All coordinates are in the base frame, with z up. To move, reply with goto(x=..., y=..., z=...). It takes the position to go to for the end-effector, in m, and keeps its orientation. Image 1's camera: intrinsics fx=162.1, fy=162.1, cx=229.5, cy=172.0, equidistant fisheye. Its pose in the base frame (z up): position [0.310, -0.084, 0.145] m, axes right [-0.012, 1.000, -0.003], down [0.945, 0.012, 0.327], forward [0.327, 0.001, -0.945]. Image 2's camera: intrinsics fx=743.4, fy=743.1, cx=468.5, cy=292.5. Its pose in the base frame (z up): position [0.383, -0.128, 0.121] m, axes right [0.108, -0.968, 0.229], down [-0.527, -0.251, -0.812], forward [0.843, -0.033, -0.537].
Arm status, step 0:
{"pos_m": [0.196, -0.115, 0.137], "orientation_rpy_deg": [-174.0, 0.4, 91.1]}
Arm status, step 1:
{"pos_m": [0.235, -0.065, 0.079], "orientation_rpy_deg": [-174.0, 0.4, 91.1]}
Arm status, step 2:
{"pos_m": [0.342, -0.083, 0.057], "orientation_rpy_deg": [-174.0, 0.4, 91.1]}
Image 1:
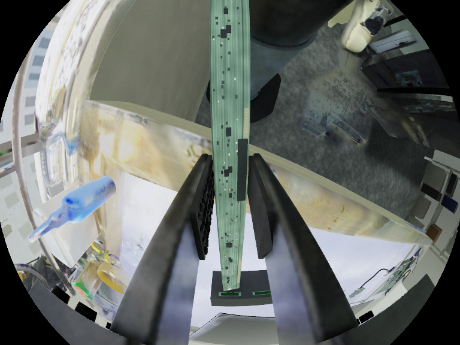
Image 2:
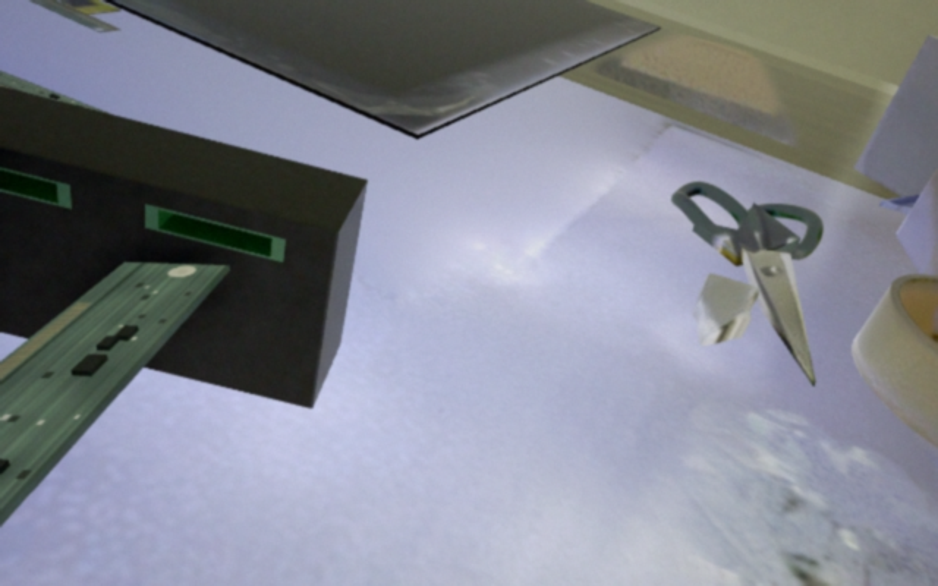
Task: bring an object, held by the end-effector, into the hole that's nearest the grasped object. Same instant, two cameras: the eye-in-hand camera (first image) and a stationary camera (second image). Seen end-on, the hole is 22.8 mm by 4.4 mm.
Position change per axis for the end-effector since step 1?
[0.107, -0.018, -0.022]
